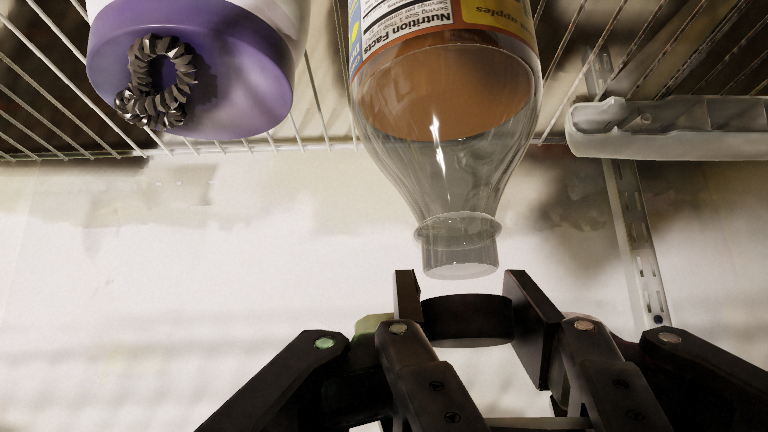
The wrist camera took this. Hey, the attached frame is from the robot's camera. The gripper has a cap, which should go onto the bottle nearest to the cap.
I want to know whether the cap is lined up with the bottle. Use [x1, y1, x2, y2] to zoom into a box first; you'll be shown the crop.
[400, 250, 550, 400]
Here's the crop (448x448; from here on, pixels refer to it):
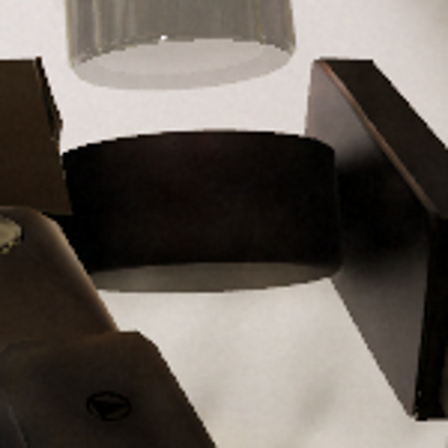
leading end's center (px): [191, 158]
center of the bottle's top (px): [180, 68]
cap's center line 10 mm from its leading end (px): [198, 252]
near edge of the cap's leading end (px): [189, 129]
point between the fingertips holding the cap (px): [173, 136]
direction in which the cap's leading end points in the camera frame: [-0.01, -0.93, 0.36]
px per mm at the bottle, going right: 9.3
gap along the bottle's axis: 9 mm
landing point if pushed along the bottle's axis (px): [184, 74]
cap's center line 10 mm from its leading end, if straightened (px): [198, 252]
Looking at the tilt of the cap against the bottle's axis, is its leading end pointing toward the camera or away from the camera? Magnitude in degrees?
away, 1°
